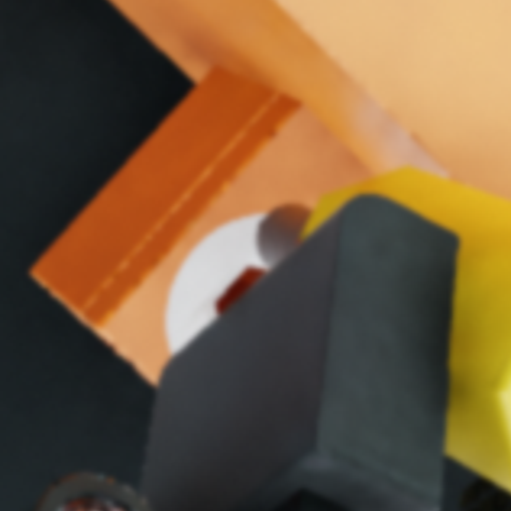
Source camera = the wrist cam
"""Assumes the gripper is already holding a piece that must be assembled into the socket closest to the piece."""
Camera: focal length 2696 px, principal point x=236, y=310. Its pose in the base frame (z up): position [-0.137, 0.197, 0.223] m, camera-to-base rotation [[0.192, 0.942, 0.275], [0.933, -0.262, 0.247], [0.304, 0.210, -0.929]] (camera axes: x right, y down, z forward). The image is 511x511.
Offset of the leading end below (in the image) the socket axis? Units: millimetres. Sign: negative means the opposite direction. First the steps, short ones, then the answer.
Leading end at x=271, y=230, socket at x=264, y=315
Gap along the axis ≈ 7.1 mm
Pushed straight in, it lands at x=240, y=212
Its miss has a component of 104.0 px up in the image
Scale that way ≈ 13.53 px/mm
Offset = 104.0 / 13.53 = 7.7 mm
Final answer: -7.7

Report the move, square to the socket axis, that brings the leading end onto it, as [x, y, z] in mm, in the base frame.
[7.9, 0.2, 0.0]

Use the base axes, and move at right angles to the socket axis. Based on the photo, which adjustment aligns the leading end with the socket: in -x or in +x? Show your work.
Move right ≈ 1.8 mm, along [0.20, 0.98, 0.00]
Move down in the image ≈ 7.7 mm, along [0.98, -0.20, 0.00]
x: 1.8 × 0.2 + 7.7 × 0.98 = 7.9 mm
Final answer: +x

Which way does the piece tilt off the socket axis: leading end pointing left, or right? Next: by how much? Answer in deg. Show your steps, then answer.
Leading end at x=271, y=230
30 mm back along its center line: x=436, y=307
If it were straight, that would be at x=432, y=322
The difference has a component of 4.4 px right
At about 15.77 px/mm, that's 4.4 / 15.77 = 0.3 mm
Its tail end leans asin(0.3 / 30) = 1° that way, so its leading end points left
Final answer: 1 degree left

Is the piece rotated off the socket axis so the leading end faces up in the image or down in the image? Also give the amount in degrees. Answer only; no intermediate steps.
2 degrees down

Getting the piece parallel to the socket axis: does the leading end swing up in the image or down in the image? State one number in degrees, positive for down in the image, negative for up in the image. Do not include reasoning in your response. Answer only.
-2

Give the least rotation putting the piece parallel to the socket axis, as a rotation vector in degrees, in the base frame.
[1, 2, 0]
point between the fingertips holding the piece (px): x=463, y=383
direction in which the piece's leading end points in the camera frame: [-0.31, -0.18, 0.93]
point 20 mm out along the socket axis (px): x=359, y=379
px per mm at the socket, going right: 13.1
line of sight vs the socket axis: 22 degrees
